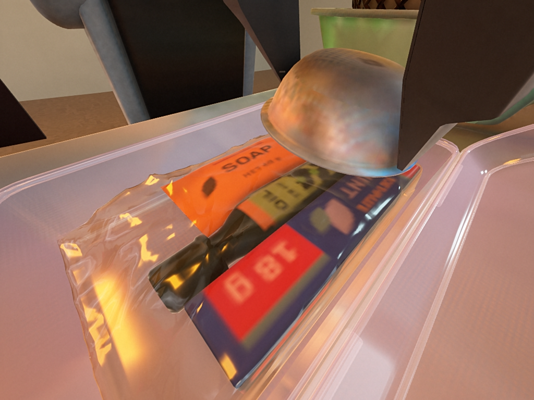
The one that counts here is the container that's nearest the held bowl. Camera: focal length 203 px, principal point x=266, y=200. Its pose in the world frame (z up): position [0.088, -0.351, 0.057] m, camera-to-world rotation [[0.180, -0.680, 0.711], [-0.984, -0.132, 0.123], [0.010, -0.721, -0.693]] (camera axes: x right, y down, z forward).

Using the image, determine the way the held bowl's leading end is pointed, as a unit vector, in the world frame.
[0.05, 0.14, -0.99]

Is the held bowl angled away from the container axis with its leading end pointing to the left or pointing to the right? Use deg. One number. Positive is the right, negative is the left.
-8

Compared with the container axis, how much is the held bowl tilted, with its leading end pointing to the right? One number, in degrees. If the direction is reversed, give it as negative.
-8

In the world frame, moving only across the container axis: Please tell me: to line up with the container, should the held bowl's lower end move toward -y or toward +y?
+y

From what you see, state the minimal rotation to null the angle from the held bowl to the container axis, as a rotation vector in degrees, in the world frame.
[-8, 3, 0]

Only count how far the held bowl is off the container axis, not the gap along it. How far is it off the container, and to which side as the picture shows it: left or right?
26 mm to the right

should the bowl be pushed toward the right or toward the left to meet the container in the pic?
toward the left

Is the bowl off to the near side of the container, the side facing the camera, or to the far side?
far

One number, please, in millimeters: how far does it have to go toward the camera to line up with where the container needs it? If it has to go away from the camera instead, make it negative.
+10 mm

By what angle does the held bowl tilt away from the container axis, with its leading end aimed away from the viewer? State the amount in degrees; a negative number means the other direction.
3

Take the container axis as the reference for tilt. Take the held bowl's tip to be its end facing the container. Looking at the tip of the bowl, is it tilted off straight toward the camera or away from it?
Away
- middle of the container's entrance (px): x=263, y=164
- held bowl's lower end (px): x=337, y=124
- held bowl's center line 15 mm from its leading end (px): x=356, y=80
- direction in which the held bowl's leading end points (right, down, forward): [-0.14, 0.66, 0.74]
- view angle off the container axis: 56°
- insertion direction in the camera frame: [-0.01, 0.72, 0.69]
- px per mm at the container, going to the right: 2.5
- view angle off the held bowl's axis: 66°
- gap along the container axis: 14 mm
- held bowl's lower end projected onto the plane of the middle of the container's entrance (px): x=328, y=158
